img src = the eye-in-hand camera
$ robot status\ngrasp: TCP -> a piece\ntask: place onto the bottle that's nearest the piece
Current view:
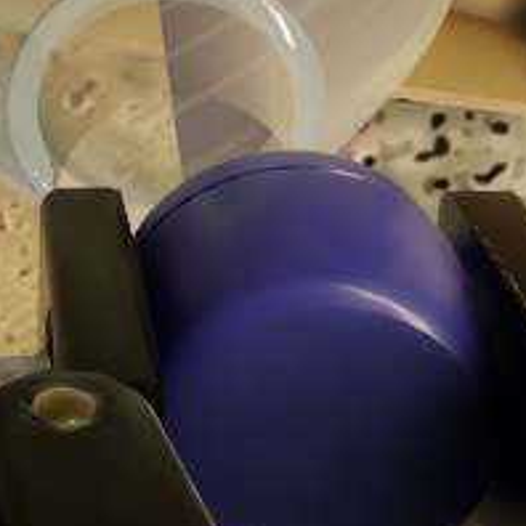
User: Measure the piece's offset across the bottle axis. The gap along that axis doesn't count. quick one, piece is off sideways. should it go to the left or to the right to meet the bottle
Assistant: to the left

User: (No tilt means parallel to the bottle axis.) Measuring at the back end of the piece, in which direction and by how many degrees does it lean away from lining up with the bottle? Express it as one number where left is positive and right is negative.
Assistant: -2°
